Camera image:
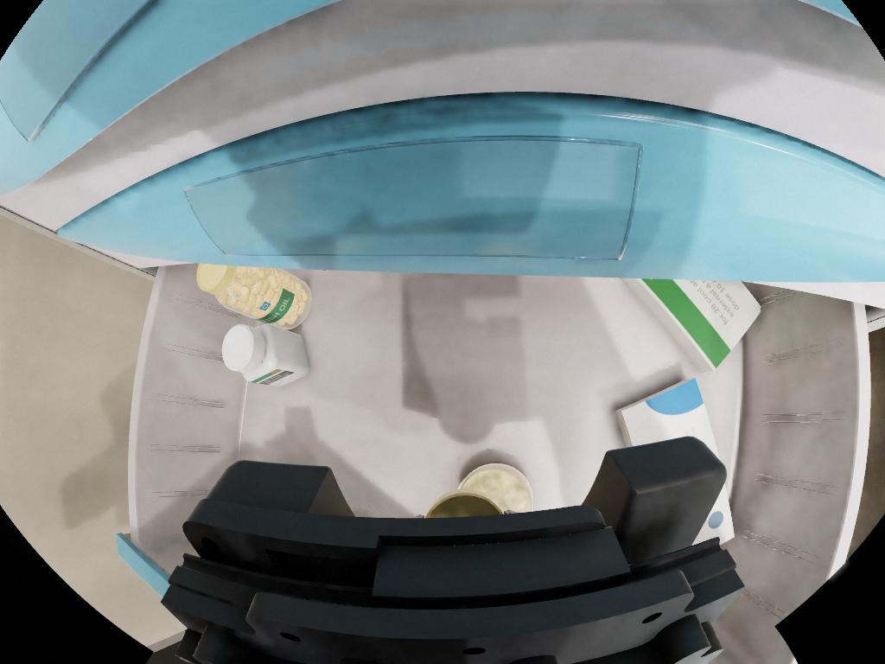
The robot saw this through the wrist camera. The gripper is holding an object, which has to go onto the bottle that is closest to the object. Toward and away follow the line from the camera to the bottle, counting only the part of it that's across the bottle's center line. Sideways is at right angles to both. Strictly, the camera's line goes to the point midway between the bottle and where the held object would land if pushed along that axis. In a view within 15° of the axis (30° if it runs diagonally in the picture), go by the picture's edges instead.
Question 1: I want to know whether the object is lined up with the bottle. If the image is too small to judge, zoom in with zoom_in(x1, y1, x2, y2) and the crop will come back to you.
zoom_in(390, 430, 550, 590)
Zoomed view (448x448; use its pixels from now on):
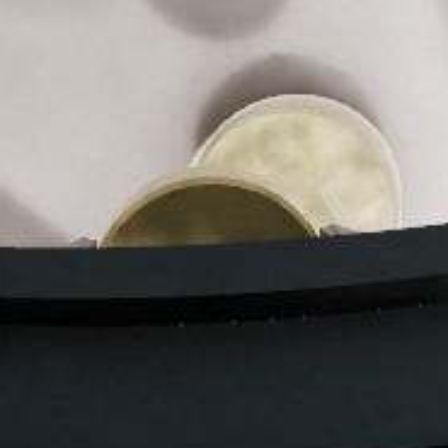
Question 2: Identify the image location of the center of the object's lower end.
(208, 270)
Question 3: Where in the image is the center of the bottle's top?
(273, 250)
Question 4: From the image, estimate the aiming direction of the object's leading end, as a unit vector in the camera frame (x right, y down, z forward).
[0.03, 0.24, 0.97]
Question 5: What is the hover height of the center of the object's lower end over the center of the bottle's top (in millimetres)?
24.9 mm
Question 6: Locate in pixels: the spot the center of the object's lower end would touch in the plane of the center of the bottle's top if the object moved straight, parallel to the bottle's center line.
(232, 230)
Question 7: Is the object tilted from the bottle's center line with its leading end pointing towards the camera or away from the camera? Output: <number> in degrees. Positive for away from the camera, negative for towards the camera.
6.4
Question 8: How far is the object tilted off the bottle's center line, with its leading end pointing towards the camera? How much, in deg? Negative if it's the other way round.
-6.4
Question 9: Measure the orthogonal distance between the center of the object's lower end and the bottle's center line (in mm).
8.6 mm
